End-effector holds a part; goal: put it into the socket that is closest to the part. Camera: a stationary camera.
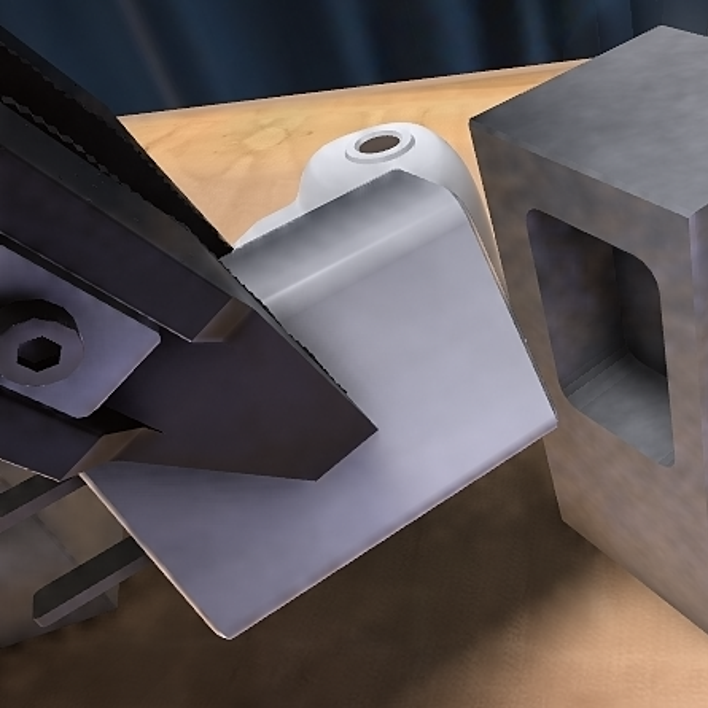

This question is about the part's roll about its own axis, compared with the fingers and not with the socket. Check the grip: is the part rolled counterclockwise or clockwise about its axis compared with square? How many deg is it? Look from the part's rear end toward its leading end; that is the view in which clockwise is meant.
15° counterclockwise
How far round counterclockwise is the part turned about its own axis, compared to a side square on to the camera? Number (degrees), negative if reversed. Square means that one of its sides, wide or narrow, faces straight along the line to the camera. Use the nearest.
-24
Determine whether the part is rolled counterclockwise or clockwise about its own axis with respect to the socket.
Counterclockwise
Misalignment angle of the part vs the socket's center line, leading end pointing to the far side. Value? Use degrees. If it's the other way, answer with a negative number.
-10
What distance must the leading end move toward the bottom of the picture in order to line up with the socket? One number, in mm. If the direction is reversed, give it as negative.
14
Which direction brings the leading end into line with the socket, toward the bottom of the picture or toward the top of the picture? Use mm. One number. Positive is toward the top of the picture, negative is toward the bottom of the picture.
-14
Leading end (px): (482, 296)
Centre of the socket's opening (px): (602, 344)
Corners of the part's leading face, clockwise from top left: (395, 160), (463, 187), (570, 432), (496, 374)
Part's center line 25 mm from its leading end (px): (308, 396)
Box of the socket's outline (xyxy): [521, 201, 676, 476]
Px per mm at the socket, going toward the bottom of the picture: 7.1
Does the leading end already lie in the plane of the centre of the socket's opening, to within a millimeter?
No
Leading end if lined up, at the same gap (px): (535, 390)
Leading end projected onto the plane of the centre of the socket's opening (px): (553, 253)
